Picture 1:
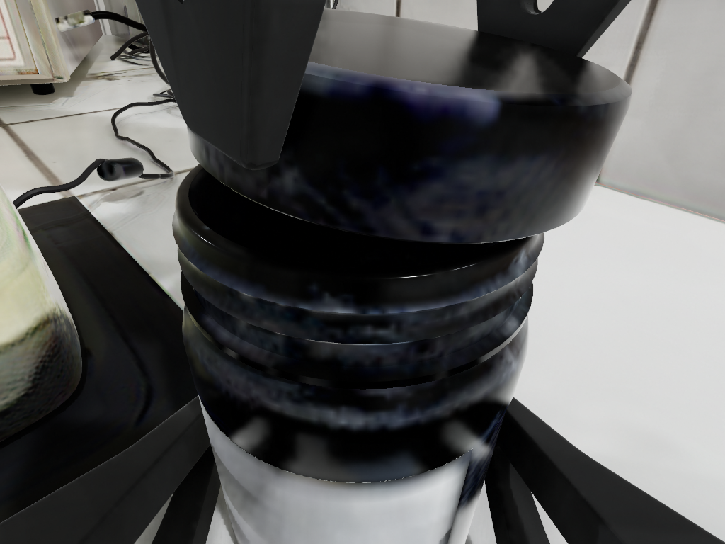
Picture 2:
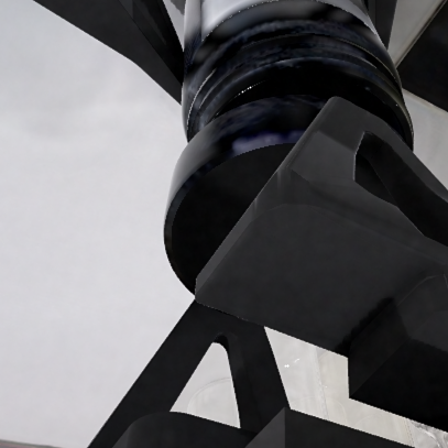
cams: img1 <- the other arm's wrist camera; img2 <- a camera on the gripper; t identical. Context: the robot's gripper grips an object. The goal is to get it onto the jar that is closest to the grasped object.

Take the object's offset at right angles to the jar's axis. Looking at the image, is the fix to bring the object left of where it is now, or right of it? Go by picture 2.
The fix is to bring it right.
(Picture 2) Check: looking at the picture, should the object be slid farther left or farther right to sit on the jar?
Farther right
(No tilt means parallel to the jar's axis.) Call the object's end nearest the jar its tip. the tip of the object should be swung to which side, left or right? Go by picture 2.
left
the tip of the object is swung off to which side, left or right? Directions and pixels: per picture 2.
right
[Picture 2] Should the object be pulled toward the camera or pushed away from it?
pulled
